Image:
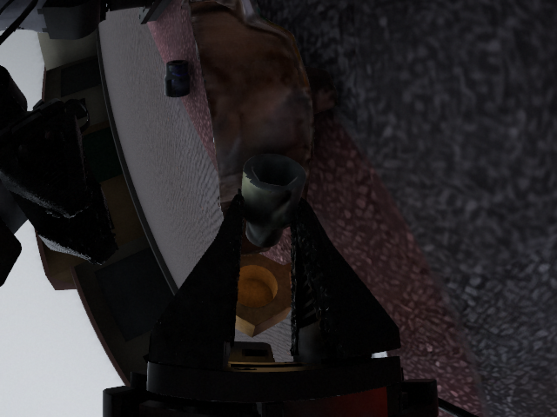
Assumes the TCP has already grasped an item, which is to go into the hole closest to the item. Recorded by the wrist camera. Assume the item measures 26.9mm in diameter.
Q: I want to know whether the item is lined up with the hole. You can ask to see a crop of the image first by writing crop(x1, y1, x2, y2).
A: crop(160, 100, 370, 310)
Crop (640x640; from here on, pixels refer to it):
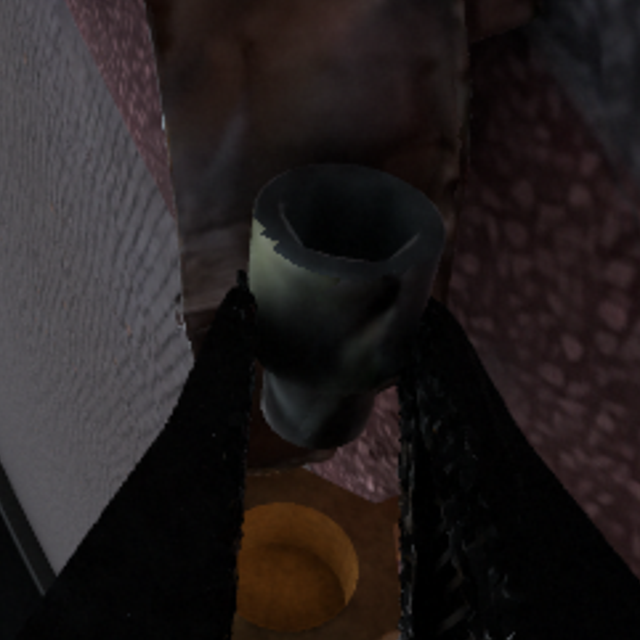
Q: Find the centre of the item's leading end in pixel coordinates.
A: x=316, y=407
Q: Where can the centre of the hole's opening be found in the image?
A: x=285, y=564
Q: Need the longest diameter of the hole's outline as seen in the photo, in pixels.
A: 146
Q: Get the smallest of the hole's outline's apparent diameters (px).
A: 128
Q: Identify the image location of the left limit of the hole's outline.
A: x=213, y=551
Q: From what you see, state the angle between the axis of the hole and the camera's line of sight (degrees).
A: 27
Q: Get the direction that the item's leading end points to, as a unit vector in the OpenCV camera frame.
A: [-0.15, 0.70, 0.70]
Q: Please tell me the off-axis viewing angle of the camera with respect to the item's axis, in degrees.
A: 39
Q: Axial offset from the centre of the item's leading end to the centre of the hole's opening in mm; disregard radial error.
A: 43 mm
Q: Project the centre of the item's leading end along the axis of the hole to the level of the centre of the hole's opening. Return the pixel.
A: x=295, y=526
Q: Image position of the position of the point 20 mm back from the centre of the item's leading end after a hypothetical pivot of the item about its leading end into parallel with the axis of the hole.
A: x=330, y=329
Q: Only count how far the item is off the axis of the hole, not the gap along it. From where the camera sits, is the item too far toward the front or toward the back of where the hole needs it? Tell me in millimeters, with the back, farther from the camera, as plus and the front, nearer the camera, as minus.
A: +10 mm
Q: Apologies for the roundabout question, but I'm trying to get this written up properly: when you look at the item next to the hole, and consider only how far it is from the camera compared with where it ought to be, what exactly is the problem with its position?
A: It's too far from the camera
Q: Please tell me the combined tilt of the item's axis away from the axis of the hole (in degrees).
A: 1
